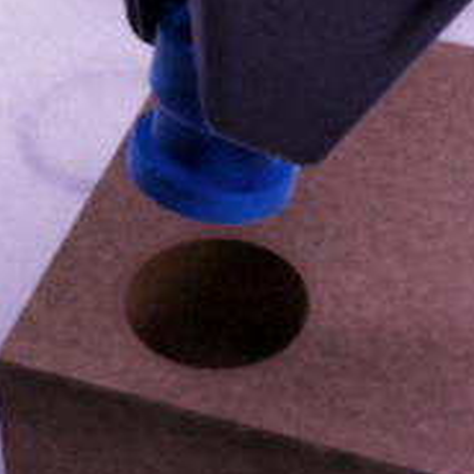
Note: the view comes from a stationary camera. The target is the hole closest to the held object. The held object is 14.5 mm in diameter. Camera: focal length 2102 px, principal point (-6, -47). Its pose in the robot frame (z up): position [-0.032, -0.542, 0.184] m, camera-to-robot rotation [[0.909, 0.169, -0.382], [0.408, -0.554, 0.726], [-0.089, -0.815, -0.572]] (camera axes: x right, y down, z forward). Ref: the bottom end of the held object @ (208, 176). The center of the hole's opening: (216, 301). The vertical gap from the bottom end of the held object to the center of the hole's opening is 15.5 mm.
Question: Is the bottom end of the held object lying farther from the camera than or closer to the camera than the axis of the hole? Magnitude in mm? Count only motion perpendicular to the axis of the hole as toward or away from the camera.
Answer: closer, 0.5 mm

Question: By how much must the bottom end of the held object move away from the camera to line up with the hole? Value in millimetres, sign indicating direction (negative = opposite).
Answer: 0.5

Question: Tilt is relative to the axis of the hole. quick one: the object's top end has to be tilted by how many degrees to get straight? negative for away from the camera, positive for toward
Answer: +6°

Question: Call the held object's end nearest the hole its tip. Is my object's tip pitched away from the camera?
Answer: No.

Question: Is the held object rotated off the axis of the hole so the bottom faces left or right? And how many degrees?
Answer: left, 12 deg

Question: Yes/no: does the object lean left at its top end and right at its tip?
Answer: no

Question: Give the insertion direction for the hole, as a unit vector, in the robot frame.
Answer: [0.00, 0.00, -1.00]

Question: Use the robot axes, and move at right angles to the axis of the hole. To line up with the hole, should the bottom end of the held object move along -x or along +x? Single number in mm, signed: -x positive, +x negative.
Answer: 0.0

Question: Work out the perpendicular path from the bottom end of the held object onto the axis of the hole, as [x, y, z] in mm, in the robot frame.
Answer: [0.0, 0.5, 0.0]

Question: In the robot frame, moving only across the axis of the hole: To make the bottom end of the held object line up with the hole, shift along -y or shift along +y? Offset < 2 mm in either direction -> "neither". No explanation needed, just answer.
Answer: neither

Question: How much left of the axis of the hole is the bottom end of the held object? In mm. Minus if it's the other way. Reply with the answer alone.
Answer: 0.2

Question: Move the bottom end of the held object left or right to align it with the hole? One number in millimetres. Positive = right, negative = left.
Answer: 0.2

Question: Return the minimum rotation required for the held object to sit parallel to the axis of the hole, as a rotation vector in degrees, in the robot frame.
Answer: [10, -9, 0]

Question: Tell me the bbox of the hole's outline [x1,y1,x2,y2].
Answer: [124, 238, 309, 369]

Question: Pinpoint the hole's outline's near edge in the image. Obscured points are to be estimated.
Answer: (218, 369)

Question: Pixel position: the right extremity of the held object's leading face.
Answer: (291, 188)

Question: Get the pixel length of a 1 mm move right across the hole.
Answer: 11.1

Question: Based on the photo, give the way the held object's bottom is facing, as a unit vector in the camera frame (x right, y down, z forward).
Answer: [-0.12, 0.87, 0.49]

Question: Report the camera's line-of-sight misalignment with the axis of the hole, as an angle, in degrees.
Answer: 45 deg

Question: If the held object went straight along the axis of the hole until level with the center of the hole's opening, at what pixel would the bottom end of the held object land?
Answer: (213, 305)
